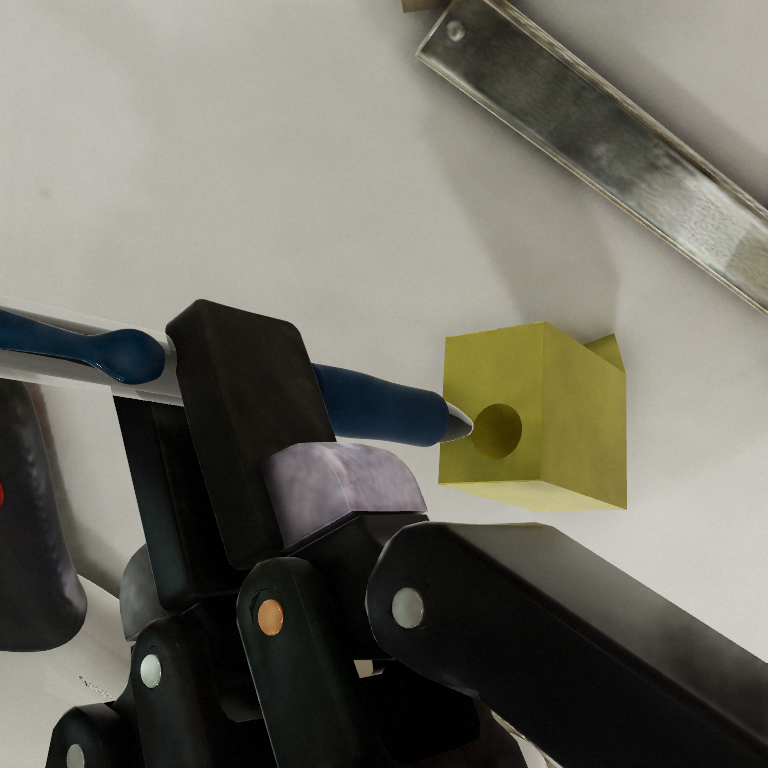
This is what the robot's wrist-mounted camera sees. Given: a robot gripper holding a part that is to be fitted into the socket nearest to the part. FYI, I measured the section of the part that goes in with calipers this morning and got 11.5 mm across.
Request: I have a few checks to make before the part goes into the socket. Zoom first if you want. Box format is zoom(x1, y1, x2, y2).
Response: zoom(340, 280, 600, 540)
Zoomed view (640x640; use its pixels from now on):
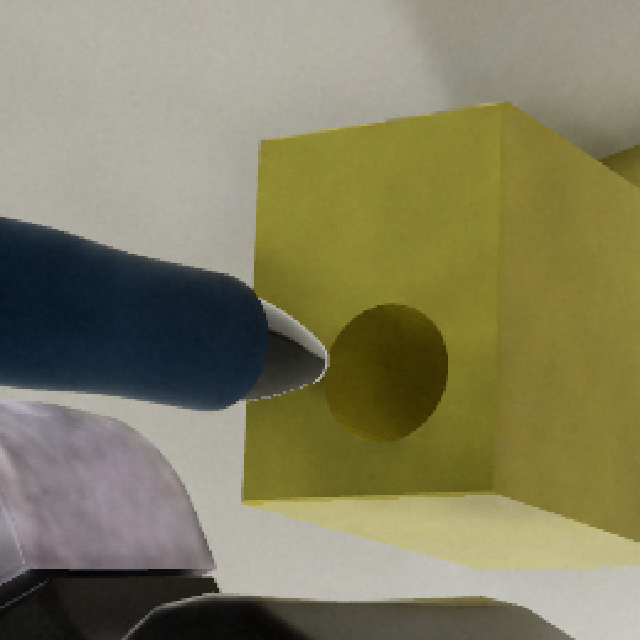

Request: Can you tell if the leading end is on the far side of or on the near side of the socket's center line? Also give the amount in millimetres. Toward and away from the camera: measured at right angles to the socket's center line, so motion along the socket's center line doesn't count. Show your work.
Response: Leading end at (310, 361), socket at (384, 372)
Gap along the axis ≈ 0.9 mm
Pushed straight in, it lands at (315, 363)
Its miss has a component of 68.0 px to the far side
Scale that way ≈ 9.7 px/mm
Offset = 68.0 / 9.7 = 7.0 mm
Answer: 7.0 mm to the far side

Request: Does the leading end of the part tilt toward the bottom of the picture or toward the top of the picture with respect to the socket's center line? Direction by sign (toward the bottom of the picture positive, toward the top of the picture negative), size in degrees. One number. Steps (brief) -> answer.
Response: Leading end at (310, 361)
30 mm back along its center line: (106, 321)
If it were straight, that would be at (104, 281)
The difference has a component of 36.0 px toward the bottom of the picture
At about 13.05 px/mm, that's 36.0 / 13.05 = 2.8 mm
Its back end leans asin(2.8 / 30) = 5° that way, so its leading end points toward the top of the picture
Answer: -5

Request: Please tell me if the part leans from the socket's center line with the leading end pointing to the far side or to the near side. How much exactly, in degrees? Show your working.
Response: Leading end at (310, 361)
30 mm back along its center line: (106, 321)
If it were straight, that would be at (104, 281)
The difference has a component of 14.9 px to the near side
At about 10.01 px/mm, that's 14.9 / 10.01 = 1.5 mm
Its back end leans asin(1.5 / 30) = 3° that way, so its leading end points to the far side
Answer: 3° to the far side
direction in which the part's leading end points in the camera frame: [0.59, 0.14, 0.79]
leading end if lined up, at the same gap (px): (379, 370)
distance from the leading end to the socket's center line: 7.2 mm
